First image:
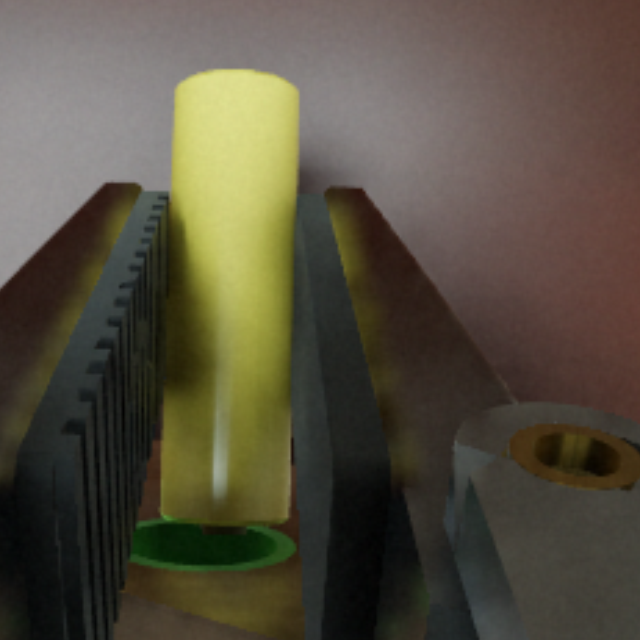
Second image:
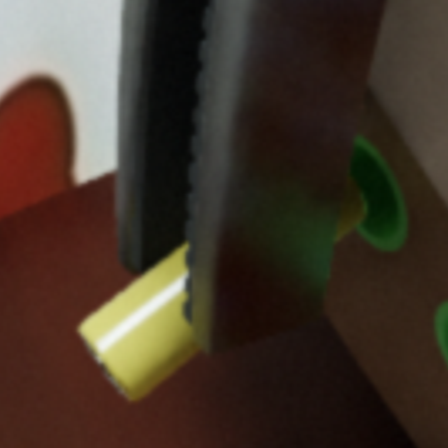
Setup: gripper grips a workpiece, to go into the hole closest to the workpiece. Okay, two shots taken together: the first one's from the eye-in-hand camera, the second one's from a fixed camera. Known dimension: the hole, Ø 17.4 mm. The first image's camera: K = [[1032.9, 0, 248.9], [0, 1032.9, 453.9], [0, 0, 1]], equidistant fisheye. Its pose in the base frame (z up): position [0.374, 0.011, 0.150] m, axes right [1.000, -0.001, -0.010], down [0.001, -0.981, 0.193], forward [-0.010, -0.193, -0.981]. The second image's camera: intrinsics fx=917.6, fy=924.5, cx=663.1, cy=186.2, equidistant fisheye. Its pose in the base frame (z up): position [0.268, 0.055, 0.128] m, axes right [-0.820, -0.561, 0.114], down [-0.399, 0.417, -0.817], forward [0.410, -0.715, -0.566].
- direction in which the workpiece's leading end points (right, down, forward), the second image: [0.59, -0.55, 0.59]
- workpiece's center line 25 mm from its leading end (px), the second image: [228, 268]
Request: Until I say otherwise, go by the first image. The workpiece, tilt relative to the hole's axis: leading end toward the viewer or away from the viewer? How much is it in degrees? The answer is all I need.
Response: 11 degrees toward
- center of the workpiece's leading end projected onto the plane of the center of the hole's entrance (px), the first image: [223, 548]
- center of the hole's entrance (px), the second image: [366, 191]
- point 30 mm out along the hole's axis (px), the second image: [213, 273]
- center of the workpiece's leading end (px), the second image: [347, 179]
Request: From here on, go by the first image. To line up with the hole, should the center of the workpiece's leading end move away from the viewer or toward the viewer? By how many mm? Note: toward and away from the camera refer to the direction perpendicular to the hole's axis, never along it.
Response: 2 mm away
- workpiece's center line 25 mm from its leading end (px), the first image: [230, 304]
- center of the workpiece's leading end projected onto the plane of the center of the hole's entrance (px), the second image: [355, 174]
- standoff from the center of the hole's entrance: 2 mm
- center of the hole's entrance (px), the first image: [199, 542]
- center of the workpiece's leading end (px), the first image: [224, 533]
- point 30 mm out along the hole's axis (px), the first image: [209, 269]
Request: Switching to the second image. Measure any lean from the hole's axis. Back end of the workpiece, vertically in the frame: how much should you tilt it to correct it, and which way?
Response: 9°, up
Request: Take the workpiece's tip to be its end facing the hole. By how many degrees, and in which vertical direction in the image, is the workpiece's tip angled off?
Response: 9° up
